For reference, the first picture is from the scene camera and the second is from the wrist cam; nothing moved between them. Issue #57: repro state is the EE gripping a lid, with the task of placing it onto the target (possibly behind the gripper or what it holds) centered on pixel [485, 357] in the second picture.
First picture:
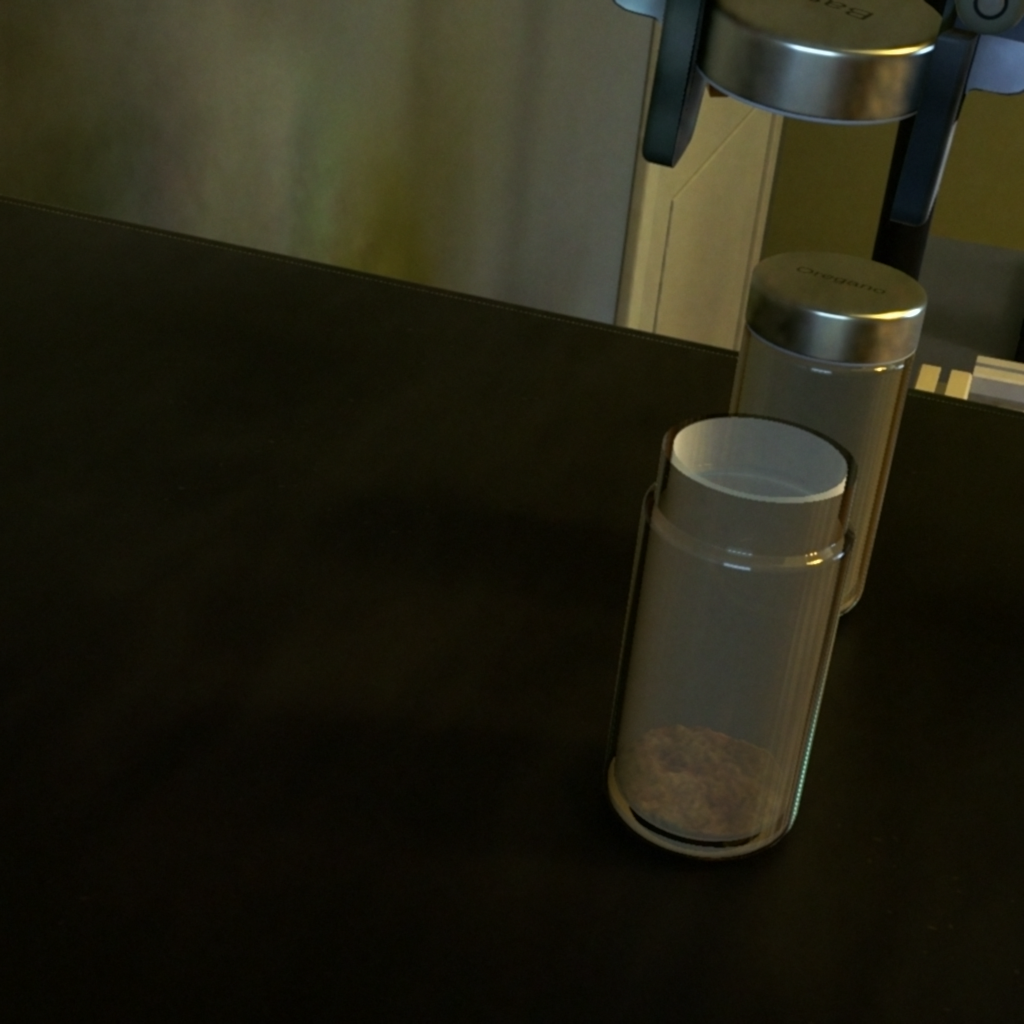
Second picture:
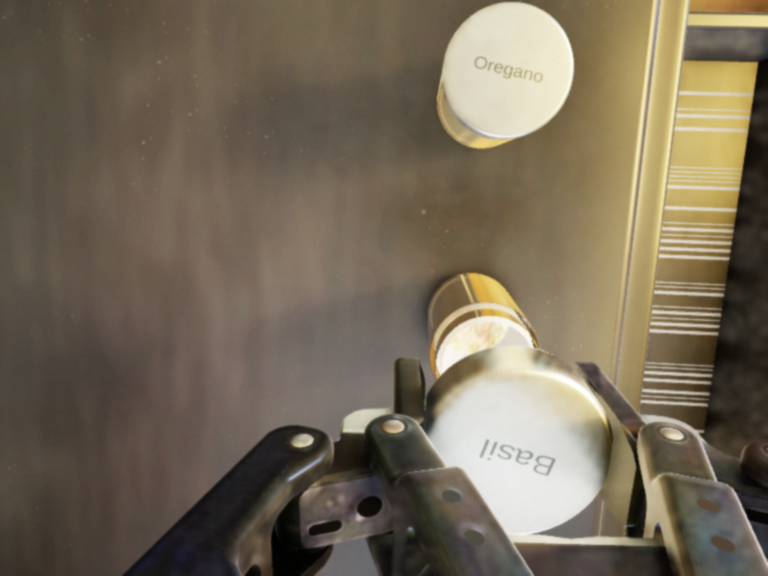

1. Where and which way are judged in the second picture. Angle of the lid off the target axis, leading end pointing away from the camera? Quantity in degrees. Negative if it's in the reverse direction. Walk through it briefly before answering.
If it were straight, the lid would be seen about 25° from end-on
It's seen about 32° from end-on
Its rear end leans 32 - 25 = 7° farther from the camera, so its leading end points closer to the camera
Answer: -7

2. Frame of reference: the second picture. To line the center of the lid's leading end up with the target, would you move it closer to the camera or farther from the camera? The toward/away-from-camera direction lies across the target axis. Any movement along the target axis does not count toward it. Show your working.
The second picture: leading end at (506, 426), target at (485, 357)
The first picture: leading end at (811, 77), target at (750, 508)
Let g be the gap along the axis, d the offset away from the second picture's camera, and s the offset to the right in the second picture
s ≈ -0.6 mm
In the second picture it looks 17.8 mm out along the axis: 0.32 g + 0.95 d = 17.8
In the first picture it looks 81.0 mm out along the axis: 0.89 g - 0.44 d + 0.12 s = 81.0
Solving: g = 86.0 mm, d = -10.2 mm
Answer: farther

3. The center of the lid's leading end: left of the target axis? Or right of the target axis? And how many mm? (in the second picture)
left, 0.6 mm
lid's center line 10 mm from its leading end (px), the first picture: (822, 24)
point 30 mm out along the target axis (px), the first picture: (774, 374)
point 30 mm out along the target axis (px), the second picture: (494, 383)
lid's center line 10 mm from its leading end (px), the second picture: (514, 448)
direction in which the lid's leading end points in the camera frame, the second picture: [0.02, -0.29, 0.96]
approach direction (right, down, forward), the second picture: [0.06, -0.19, 0.98]
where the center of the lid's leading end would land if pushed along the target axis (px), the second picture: (475, 334)
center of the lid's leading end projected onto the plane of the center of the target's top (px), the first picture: (739, 485)

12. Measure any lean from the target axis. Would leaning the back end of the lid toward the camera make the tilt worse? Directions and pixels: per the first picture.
Yes
